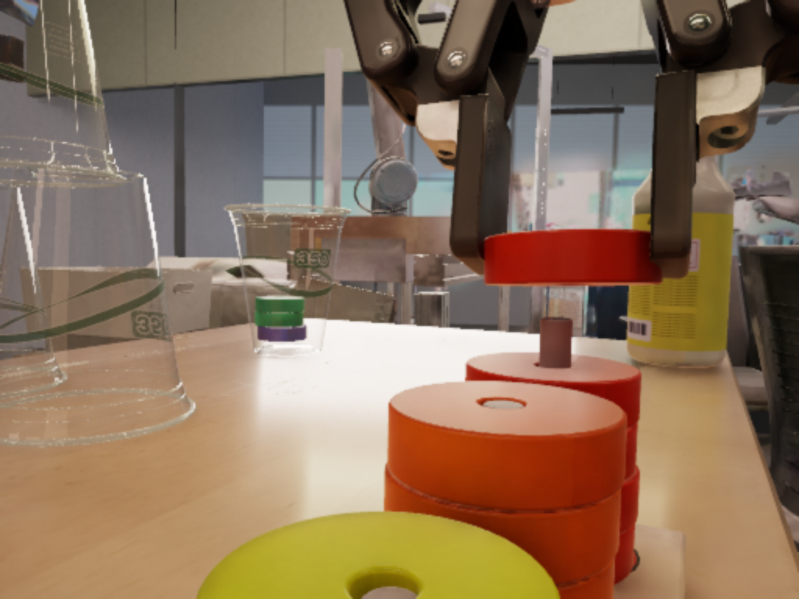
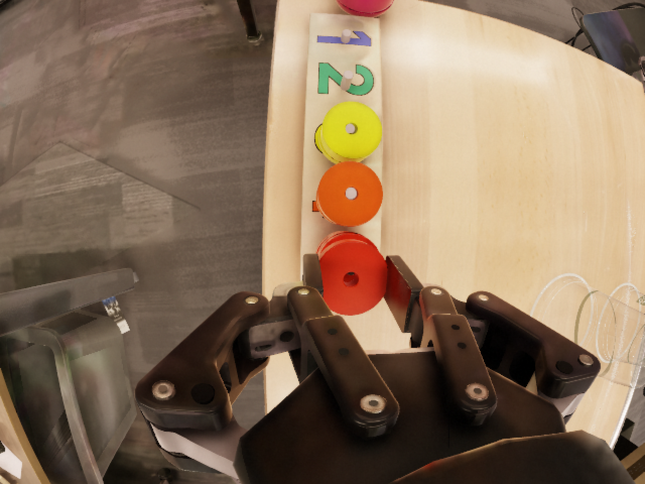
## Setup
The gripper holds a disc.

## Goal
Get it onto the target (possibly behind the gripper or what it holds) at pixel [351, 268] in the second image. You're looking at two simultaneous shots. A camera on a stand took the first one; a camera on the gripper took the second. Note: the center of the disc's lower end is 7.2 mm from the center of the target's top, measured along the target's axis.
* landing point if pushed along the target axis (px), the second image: x=346, y=272
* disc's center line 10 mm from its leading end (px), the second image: x=352, y=279
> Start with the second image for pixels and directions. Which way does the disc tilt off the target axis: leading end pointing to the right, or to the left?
left
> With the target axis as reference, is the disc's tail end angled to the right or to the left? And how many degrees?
3 deg right
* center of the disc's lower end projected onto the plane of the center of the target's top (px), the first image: x=569, y=317
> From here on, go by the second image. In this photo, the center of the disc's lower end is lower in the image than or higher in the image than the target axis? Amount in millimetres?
2 mm lower
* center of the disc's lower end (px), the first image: x=570, y=284
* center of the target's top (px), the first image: x=556, y=318
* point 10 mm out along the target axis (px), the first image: x=558, y=271
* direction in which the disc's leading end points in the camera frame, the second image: [-0.10, -0.11, 0.99]
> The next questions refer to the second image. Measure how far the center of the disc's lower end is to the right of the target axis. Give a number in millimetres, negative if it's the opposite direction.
-2
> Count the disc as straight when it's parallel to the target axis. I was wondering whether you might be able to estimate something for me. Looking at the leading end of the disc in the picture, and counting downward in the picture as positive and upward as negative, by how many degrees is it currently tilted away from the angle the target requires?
-3°
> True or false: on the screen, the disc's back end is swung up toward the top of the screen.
False
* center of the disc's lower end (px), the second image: x=348, y=275
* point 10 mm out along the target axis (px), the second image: x=354, y=271
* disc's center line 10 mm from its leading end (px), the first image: x=570, y=238
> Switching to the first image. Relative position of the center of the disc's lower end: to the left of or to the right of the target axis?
right
